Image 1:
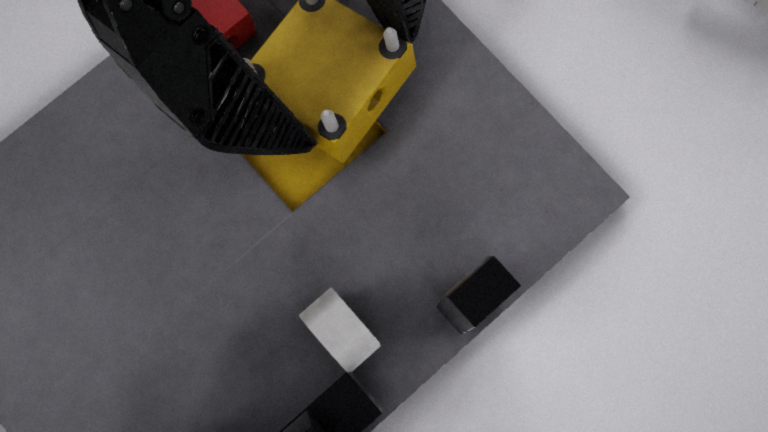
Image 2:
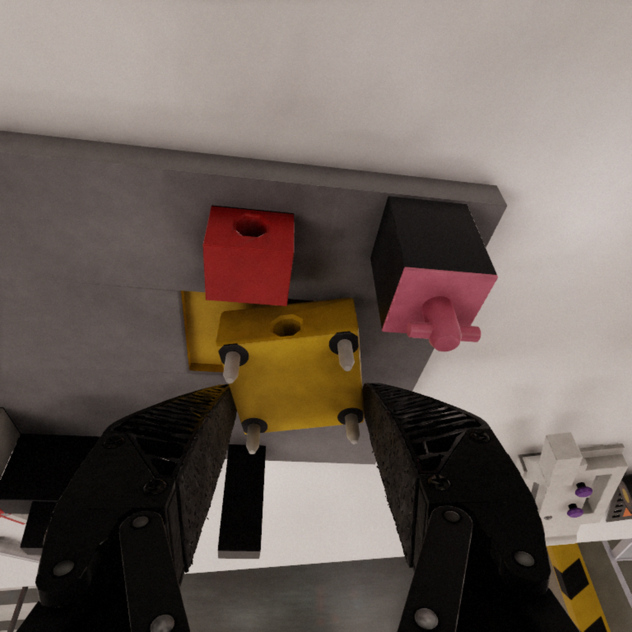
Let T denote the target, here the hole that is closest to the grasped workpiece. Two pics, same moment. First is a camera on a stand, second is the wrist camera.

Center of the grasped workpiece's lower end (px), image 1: (331, 85)
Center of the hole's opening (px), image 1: (299, 125)
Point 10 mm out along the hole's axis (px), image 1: (296, 117)
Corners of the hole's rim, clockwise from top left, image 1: (210, 120), (306, 41), (389, 130), (291, 213)
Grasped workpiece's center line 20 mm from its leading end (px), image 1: (321, 60)
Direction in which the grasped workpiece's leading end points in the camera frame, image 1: [0.12, 0.30, 0.95]
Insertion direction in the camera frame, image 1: [0.01, 0.19, 0.98]
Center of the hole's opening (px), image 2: (247, 340)
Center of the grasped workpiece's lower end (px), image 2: (295, 351)
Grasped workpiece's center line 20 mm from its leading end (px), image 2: (296, 390)
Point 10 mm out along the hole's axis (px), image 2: (245, 361)
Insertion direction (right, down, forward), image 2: [-0.03, -0.74, 0.68]
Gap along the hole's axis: 5.4 mm
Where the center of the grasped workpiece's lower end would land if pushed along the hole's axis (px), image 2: (295, 340)
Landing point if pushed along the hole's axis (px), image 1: (332, 90)
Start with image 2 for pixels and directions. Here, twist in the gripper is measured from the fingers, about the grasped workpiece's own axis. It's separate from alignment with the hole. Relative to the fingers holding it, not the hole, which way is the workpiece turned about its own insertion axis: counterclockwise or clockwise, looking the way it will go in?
Counterclockwise
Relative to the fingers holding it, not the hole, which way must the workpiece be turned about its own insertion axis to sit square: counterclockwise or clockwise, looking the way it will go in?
Clockwise
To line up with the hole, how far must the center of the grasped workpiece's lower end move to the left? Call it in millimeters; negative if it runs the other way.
18.4
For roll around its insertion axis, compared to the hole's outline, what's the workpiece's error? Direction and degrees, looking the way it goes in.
Counterclockwise 13°
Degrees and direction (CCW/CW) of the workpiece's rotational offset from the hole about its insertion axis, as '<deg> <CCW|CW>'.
13 CCW
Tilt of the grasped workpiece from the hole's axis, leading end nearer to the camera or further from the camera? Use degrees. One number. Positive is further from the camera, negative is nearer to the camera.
9
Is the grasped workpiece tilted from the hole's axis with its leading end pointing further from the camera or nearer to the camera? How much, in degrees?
9° further
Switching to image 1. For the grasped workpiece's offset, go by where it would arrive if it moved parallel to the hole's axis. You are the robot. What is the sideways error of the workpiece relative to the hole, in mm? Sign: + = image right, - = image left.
+15.7 mm
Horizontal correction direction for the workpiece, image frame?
left
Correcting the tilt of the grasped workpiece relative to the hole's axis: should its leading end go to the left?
Yes
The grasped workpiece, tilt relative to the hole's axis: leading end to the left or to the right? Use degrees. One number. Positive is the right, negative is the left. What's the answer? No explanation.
4
